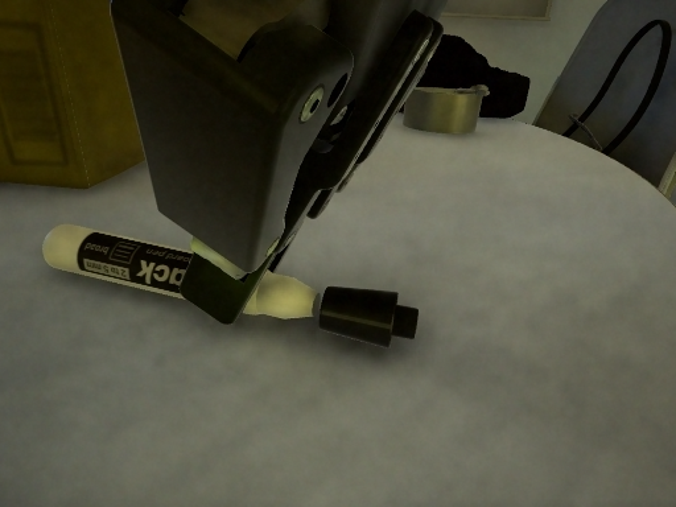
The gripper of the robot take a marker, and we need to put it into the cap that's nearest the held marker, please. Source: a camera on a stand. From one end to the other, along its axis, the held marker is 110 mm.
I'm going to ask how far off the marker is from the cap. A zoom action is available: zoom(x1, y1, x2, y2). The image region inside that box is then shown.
zoom(220, 250, 360, 390)
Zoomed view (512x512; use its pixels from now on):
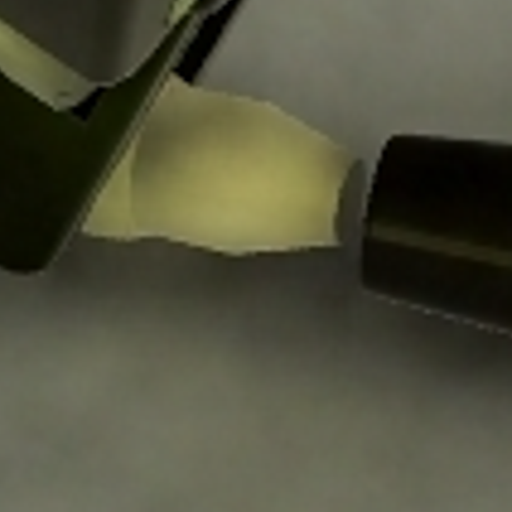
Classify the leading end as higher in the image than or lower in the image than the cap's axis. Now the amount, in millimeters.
higher, 1 mm
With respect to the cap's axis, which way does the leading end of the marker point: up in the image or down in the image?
down
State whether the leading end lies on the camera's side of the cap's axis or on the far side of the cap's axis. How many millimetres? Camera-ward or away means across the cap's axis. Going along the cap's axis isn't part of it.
Hard to tell from this view: probably between 4 mm to the camera's side and 7 mm to the far side. I'd look again from closer, or from another side.
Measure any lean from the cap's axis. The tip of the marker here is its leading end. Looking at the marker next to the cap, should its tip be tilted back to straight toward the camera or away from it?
Its tip should be tilted back away from the camera.
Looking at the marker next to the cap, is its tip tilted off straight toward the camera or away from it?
Its tip is tilted off toward the camera.
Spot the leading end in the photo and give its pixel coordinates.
x=350, y=201
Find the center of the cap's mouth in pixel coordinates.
x=385, y=214
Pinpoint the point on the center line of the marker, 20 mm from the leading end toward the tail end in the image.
x=154, y=156
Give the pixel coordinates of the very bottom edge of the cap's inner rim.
x=371, y=293
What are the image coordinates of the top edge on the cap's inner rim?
x=399, y=135
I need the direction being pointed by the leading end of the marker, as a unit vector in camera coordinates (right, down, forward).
[0.95, 0.18, -0.26]
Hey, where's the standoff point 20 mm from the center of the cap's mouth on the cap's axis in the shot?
x=178, y=177
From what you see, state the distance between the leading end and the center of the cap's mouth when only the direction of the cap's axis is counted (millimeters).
3 mm
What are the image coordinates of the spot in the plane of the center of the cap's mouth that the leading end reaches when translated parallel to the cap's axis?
x=386, y=207
